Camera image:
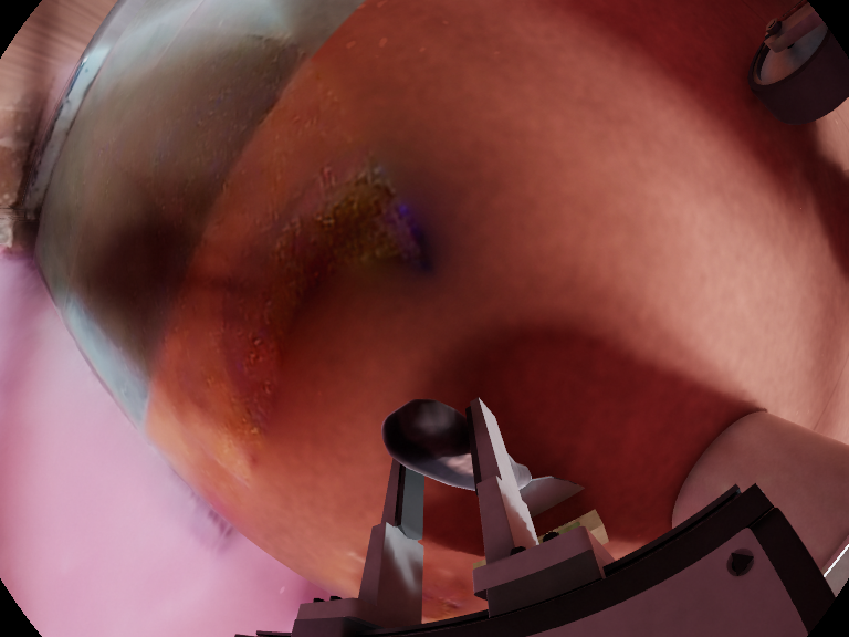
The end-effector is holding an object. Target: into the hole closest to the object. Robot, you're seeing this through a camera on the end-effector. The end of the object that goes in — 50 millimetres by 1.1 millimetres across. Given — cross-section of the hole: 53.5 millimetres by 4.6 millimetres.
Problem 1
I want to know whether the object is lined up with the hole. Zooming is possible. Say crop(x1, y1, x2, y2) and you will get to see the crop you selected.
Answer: crop(340, 260, 710, 630)
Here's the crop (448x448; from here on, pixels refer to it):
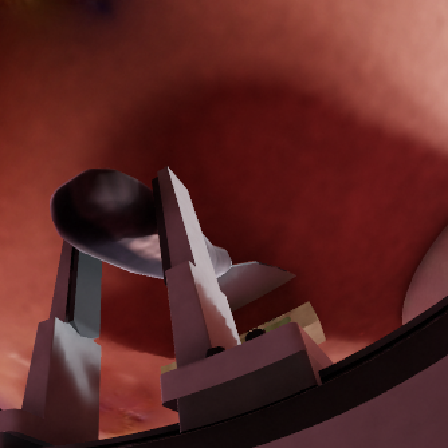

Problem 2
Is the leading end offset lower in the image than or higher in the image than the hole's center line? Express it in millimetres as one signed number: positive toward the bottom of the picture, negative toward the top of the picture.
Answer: -21

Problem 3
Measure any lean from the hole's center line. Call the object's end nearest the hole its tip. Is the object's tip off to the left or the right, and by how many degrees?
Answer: The right, 8°

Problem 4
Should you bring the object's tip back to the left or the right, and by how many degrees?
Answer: The left, 8°

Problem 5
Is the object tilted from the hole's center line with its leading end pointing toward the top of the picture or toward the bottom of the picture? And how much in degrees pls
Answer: 17° up

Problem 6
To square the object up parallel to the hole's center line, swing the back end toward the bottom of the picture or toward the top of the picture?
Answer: Up

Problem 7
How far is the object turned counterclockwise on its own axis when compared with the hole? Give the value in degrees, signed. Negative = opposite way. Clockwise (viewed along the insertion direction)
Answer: -1
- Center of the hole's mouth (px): (253, 336)
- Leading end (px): (263, 294)
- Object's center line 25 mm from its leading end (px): (251, 289)
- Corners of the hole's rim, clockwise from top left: (215, 349), (289, 315), (292, 320), (217, 355)
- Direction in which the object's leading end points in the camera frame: [0.59, 0.57, 0.58]
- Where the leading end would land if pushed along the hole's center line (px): (268, 303)
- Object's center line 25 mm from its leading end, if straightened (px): (253, 277)
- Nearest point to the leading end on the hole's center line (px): (248, 328)
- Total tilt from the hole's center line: 18°
